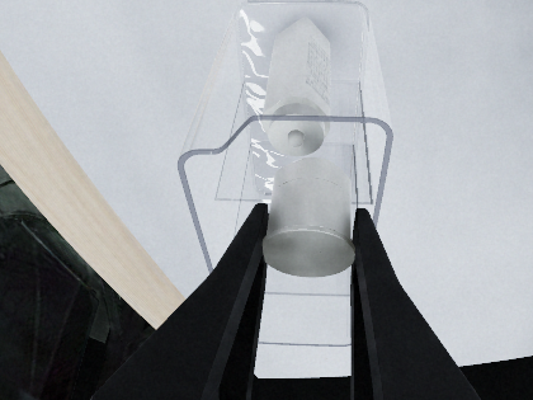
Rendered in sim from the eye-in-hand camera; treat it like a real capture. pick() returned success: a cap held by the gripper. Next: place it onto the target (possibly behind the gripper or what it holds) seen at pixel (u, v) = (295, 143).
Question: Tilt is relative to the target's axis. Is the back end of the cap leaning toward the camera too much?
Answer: No
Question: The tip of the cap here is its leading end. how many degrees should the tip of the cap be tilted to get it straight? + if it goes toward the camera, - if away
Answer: -4°
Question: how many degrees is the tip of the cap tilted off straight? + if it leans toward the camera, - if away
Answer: +4°
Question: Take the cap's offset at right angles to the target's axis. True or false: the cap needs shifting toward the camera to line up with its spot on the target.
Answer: True
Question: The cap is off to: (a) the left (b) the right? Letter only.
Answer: b
